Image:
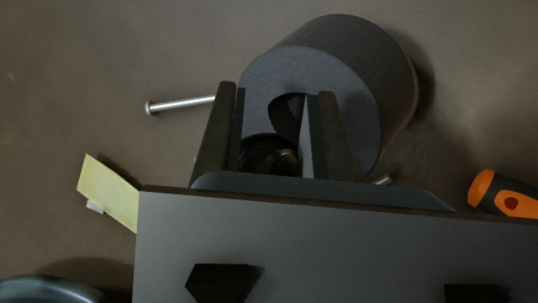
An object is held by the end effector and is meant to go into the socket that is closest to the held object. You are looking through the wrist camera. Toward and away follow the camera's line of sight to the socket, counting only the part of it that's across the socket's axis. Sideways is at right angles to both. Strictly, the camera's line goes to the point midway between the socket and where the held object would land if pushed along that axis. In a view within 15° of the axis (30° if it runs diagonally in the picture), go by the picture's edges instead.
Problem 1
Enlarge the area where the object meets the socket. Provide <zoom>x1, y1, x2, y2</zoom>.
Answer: <zoom>220, 30, 410, 220</zoom>
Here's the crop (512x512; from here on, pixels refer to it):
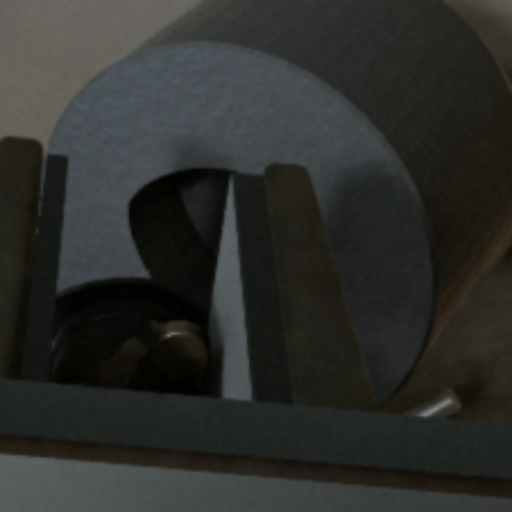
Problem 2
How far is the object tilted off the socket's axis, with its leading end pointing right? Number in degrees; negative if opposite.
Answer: -23
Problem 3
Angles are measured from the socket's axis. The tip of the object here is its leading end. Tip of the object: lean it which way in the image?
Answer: Right
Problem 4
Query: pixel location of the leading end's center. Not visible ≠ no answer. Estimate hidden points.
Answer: (129, 356)
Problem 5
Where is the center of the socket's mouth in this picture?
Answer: (225, 254)
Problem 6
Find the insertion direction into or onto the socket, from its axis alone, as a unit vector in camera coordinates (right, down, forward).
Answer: [0.46, -0.46, 0.76]
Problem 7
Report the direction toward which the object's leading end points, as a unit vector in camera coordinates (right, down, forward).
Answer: [0.06, -0.61, 0.79]
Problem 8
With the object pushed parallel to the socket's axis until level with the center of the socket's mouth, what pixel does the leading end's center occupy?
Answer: (226, 257)
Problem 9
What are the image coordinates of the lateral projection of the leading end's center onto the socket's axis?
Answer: (127, 354)
